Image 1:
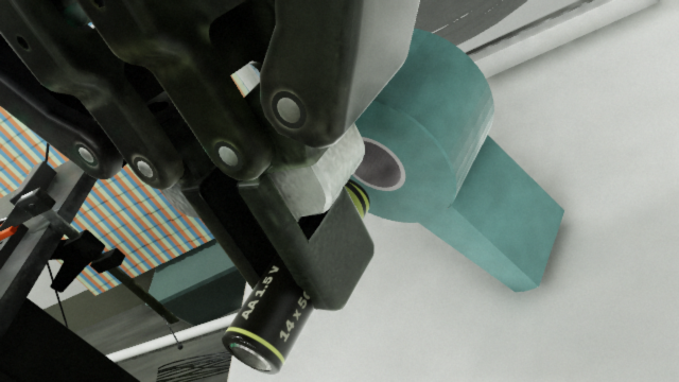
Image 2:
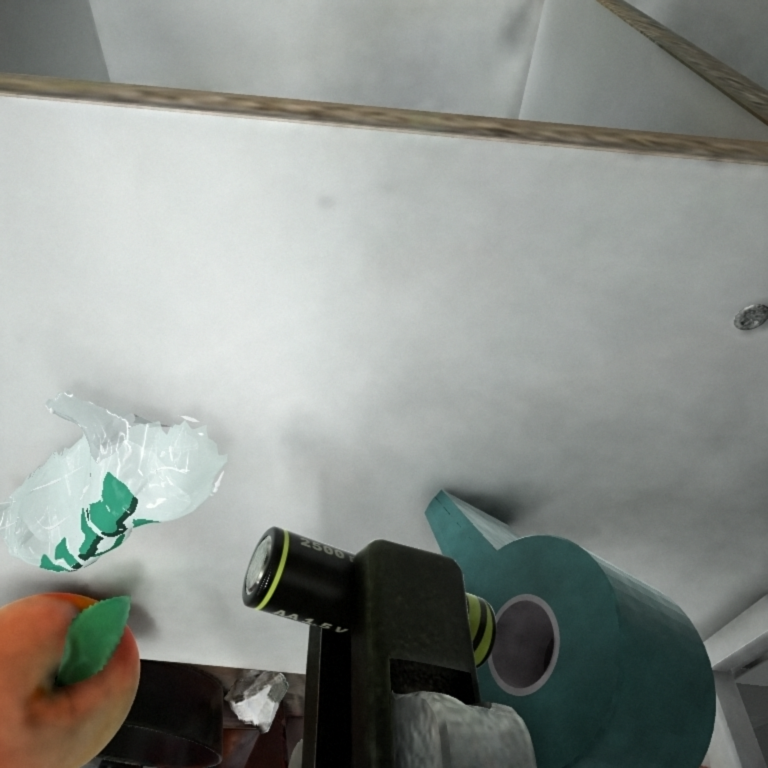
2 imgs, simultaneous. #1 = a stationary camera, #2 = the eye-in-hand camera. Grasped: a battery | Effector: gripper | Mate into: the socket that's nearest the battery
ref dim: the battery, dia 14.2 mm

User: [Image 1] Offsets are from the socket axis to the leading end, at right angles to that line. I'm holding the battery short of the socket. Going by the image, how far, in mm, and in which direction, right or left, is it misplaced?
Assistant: 1 mm, left

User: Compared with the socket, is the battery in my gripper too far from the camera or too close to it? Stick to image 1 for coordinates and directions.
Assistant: It's too close to the camera.

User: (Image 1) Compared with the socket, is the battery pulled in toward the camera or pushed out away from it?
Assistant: Pulled in

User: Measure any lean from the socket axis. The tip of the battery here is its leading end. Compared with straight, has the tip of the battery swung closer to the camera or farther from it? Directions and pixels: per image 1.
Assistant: farther

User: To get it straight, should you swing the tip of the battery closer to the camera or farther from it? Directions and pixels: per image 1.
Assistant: closer

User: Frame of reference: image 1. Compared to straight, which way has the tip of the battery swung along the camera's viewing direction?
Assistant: Away from the camera

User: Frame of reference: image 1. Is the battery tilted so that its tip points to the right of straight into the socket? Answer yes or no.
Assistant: no

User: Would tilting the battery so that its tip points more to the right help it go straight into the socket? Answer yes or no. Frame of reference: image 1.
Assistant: yes

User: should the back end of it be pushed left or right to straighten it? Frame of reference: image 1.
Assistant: left
